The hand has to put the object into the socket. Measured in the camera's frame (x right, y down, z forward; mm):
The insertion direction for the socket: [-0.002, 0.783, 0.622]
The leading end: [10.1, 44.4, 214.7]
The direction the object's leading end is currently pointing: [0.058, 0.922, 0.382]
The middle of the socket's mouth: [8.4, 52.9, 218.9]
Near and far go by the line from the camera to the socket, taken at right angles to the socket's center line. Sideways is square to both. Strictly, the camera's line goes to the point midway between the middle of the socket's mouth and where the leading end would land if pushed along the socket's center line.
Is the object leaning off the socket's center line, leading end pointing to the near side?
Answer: Yes
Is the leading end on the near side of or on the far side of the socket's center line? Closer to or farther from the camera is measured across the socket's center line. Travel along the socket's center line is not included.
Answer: Far side
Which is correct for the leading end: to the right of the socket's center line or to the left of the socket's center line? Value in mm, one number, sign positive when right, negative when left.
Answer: 2
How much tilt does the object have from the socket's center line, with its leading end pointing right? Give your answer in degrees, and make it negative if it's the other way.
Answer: 4
